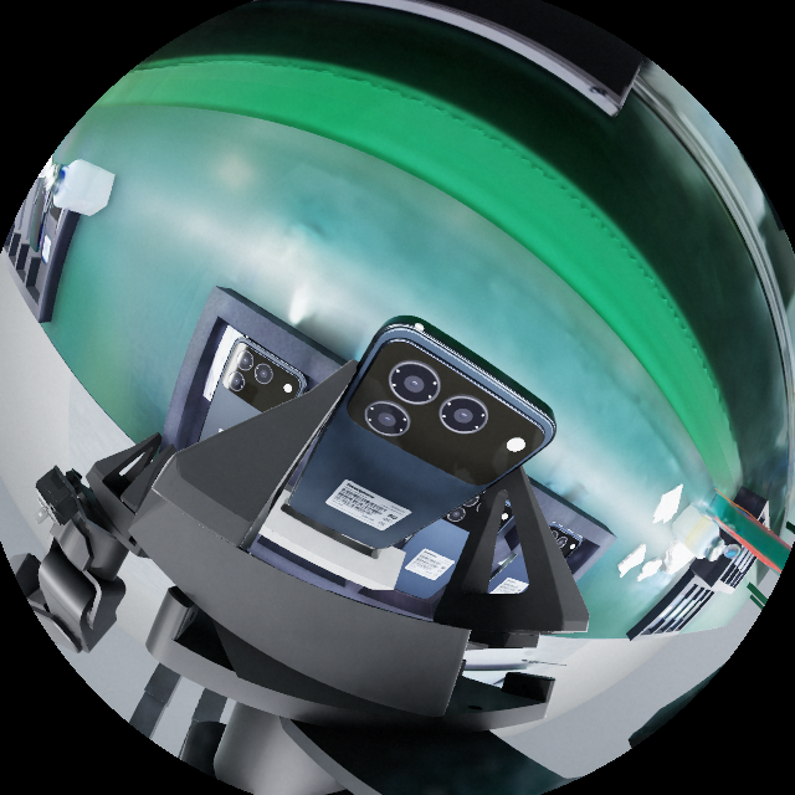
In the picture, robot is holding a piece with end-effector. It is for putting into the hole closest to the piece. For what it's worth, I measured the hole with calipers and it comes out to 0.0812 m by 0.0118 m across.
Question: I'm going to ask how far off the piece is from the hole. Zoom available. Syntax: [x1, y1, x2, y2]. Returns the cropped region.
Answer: [140, 210, 540, 610]
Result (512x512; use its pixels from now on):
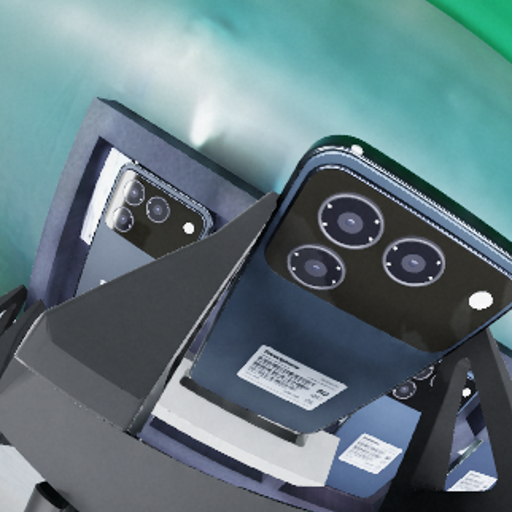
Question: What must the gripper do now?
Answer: Swing the piece's rear end 6.5° down in the image, pivoting on its leading end. Turn it 2.1° clockwise, as seen from its rear end. Move the piece 2 mm left and 3 mm down in the image. Then push it straight in.
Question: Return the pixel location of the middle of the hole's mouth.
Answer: (245,410)
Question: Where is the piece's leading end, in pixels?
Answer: (251,405)
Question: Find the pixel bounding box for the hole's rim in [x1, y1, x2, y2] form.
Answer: [177, 366, 310, 448]
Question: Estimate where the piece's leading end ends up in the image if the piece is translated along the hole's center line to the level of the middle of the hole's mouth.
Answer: (249,406)
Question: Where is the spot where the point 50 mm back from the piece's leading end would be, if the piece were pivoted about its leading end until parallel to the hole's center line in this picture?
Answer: (282,386)
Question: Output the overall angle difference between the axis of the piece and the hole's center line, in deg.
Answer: 6.6°
